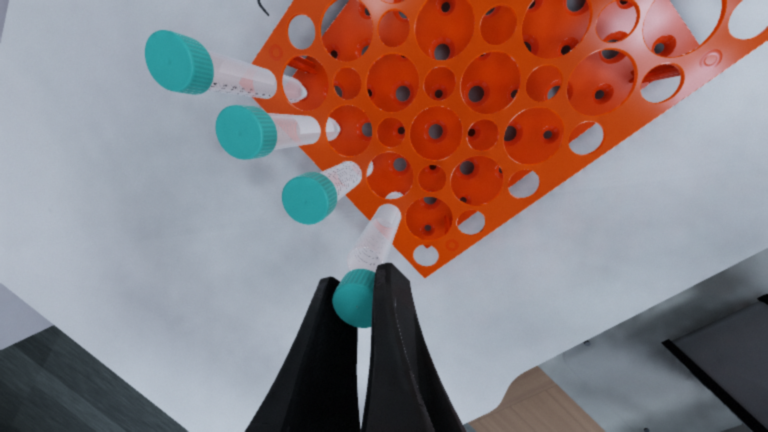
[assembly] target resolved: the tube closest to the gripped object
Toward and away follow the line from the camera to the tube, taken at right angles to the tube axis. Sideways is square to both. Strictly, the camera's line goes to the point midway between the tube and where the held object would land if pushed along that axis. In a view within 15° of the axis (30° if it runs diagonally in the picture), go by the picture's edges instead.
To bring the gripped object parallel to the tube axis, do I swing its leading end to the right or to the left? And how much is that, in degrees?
3° left
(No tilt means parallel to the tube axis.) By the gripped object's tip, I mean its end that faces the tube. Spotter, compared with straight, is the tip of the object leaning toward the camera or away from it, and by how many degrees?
Toward the camera, 5°
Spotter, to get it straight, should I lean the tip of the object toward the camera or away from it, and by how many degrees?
Away from the camera, 5°
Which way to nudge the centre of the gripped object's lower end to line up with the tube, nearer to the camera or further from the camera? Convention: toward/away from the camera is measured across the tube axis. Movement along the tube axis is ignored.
nearer
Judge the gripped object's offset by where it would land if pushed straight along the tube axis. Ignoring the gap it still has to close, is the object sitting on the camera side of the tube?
No
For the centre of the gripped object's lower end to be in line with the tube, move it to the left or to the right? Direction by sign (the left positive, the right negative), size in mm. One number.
5
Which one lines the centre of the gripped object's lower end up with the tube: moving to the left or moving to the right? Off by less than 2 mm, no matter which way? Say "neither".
left
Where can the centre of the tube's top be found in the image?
(364, 263)
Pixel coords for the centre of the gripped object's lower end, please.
(365, 290)
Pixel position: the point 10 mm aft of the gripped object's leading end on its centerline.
(357, 306)
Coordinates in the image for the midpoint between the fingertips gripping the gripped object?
(363, 277)
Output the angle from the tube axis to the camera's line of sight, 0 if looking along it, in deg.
32
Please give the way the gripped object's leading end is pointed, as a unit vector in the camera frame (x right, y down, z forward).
[0.25, -0.37, 0.90]
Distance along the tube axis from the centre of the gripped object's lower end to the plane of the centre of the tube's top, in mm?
8 mm
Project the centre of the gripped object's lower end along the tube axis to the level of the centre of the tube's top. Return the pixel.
(369, 280)
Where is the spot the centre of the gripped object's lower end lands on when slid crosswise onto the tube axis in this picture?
(360, 272)
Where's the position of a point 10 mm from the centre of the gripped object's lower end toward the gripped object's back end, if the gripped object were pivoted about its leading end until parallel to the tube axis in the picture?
(359, 305)
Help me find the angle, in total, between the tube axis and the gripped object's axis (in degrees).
5
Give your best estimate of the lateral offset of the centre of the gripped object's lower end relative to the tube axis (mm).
9
